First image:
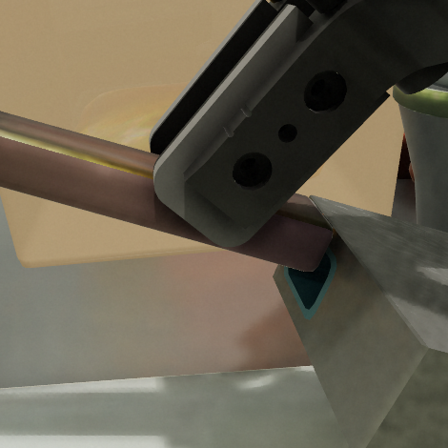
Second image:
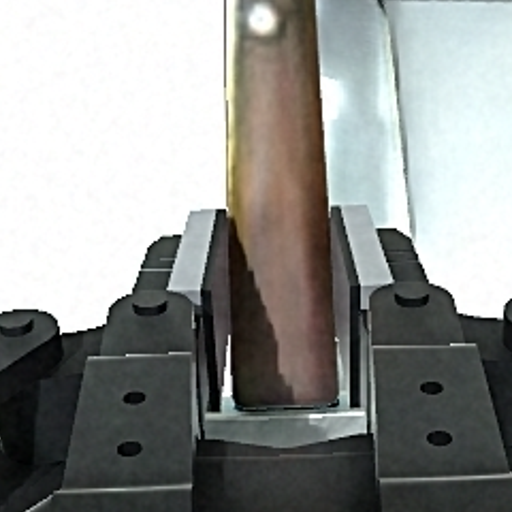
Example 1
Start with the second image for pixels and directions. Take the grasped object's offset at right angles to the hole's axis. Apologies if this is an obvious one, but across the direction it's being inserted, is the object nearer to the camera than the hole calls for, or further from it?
nearer
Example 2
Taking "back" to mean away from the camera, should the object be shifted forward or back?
back
